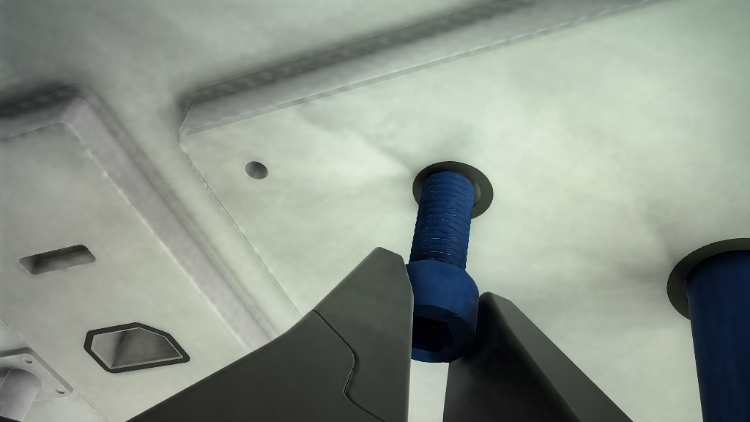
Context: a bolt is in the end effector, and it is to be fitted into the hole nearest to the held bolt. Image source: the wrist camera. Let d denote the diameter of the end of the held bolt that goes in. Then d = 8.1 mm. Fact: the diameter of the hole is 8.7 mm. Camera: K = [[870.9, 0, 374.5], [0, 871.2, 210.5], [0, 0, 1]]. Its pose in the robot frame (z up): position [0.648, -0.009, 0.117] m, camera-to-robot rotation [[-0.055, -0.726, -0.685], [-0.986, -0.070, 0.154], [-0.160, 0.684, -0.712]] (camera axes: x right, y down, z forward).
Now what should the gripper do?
Shift the bolt 1 mm to the right and 2 mm away from the viewer. Then slide it straight in.

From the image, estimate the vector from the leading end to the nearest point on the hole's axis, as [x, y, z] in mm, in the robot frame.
[-1.6, -0.6, 0.0]

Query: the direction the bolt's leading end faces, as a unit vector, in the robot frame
[0.01, 0.00, -1.00]

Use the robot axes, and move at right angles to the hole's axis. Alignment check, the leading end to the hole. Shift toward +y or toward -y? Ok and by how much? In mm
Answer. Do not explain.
-y, 1 mm

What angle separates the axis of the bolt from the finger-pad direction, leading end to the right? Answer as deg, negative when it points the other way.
-0.6

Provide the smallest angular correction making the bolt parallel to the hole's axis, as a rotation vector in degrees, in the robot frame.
[0, 1, 0]

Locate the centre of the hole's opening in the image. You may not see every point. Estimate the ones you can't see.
(452, 192)

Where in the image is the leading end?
(448, 190)

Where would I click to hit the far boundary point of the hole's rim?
(449, 212)

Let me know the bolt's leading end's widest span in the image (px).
52 px

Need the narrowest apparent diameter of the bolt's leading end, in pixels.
38 px

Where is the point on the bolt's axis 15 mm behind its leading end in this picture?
(437, 261)

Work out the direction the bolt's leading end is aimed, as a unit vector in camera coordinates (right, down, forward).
[0.16, -0.69, 0.70]

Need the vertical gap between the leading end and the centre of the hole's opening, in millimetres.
1 mm

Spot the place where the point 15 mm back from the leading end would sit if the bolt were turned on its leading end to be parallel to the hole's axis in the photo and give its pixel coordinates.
(437, 260)

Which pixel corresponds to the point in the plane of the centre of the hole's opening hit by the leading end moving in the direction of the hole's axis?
(449, 184)

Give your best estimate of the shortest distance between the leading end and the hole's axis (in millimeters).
2 mm
